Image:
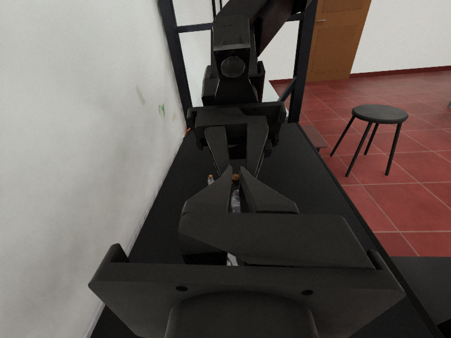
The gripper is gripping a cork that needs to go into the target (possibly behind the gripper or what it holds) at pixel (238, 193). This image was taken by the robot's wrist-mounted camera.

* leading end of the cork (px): (236, 184)
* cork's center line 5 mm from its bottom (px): (235, 180)
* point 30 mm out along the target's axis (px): (236, 165)
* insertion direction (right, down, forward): [0.09, 0.80, 0.60]
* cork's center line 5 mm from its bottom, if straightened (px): (236, 179)
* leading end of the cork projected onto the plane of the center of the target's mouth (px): (237, 189)
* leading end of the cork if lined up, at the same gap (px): (238, 188)
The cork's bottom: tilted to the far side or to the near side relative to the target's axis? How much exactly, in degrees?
Can't tell exactly from this view: somewhere between 6 degrees to the near side and 24 degrees to the far side. A closer look or another angle would help.
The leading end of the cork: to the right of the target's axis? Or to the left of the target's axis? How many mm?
left, 1.0 mm
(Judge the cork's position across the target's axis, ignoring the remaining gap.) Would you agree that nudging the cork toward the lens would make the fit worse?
No
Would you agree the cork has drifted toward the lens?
No
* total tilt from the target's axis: 10 degrees
